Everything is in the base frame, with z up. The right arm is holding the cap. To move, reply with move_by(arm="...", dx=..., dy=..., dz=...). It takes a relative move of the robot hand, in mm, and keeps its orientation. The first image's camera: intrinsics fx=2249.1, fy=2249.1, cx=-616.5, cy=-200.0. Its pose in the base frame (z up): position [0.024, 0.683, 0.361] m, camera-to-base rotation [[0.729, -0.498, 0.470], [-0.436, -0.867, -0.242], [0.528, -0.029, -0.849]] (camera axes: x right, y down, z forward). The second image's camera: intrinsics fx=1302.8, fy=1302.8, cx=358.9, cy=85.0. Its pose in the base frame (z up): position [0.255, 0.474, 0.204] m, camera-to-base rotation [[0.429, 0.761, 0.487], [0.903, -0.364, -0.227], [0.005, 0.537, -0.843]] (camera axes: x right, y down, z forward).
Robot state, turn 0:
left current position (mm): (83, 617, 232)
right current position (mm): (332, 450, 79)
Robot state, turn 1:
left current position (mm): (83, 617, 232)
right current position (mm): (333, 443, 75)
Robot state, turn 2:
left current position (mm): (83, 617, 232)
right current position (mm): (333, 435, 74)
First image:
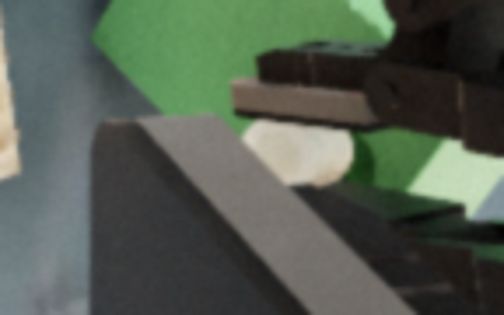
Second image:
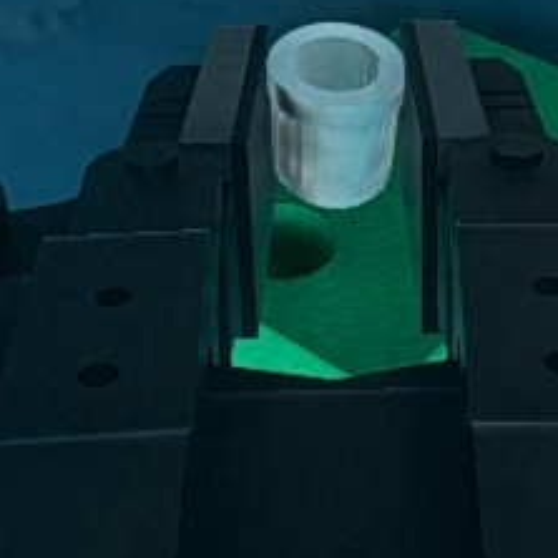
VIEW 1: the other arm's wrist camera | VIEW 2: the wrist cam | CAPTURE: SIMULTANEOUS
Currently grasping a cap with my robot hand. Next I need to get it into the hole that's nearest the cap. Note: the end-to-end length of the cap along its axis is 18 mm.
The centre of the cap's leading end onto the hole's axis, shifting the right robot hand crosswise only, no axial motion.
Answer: move_by(arm="right", dx=-3, dy=-6, dz=-9)
